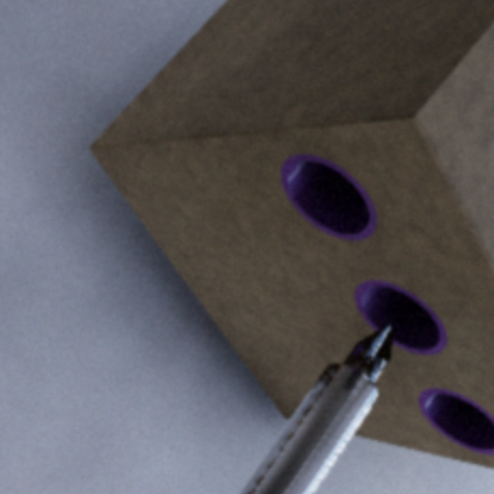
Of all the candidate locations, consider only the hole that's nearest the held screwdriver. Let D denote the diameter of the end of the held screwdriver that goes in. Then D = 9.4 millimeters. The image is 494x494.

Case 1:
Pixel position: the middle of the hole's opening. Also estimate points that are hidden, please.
[399, 318]
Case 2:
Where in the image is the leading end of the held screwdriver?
[390, 326]
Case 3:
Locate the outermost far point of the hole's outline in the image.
[386, 335]
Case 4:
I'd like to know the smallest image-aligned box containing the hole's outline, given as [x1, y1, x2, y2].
[361, 286, 439, 349]
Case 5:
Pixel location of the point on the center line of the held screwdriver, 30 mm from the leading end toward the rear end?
[289, 475]
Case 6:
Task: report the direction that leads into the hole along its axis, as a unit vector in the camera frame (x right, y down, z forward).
[0.63, -0.74, 0.24]
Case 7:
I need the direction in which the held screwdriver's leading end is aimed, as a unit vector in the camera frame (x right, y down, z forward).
[0.58, -0.79, 0.21]
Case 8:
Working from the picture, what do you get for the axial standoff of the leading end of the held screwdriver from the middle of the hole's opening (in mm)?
5 mm
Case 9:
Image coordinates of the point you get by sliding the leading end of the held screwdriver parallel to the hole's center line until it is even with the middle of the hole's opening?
[408, 303]
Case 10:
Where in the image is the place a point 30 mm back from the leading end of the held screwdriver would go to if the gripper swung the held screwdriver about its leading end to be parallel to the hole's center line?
[280, 465]
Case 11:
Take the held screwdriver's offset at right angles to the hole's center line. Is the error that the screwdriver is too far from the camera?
No
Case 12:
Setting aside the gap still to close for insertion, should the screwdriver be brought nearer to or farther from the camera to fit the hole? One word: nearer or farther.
farther
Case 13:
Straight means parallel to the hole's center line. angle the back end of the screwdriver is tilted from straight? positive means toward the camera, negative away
-2.3°
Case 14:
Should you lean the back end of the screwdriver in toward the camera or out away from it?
toward
